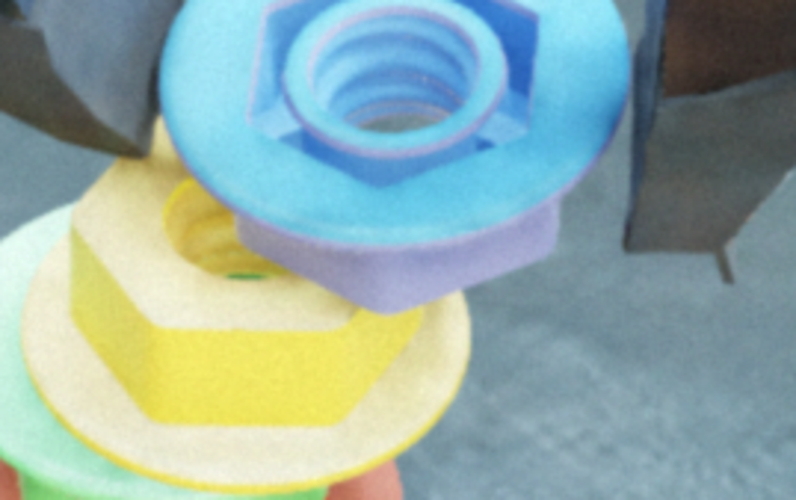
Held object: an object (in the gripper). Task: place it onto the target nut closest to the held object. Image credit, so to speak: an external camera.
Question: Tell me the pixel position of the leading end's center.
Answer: [402, 179]
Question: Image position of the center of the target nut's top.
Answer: [248, 217]
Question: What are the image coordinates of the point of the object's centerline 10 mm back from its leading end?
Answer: [395, 88]
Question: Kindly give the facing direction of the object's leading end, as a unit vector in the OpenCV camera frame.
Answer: [0.06, 0.68, 0.73]
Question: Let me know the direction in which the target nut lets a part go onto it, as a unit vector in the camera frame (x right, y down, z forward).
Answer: [-0.03, 0.75, 0.66]
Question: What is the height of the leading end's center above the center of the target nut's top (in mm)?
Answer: 3 mm
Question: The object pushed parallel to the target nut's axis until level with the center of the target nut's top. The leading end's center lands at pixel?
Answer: [400, 211]
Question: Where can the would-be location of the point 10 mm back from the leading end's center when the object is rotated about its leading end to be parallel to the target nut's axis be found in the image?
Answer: [407, 80]
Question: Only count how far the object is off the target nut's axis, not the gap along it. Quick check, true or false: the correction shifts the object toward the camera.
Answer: True
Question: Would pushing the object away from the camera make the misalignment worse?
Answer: Yes
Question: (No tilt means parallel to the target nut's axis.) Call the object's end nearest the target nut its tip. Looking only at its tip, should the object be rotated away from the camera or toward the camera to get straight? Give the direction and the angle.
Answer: Toward the camera, 5°
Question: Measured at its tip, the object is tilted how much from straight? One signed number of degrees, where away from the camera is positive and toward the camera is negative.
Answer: +5°
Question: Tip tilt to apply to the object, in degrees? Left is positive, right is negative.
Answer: +5°
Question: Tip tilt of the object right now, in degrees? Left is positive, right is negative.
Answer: -5°
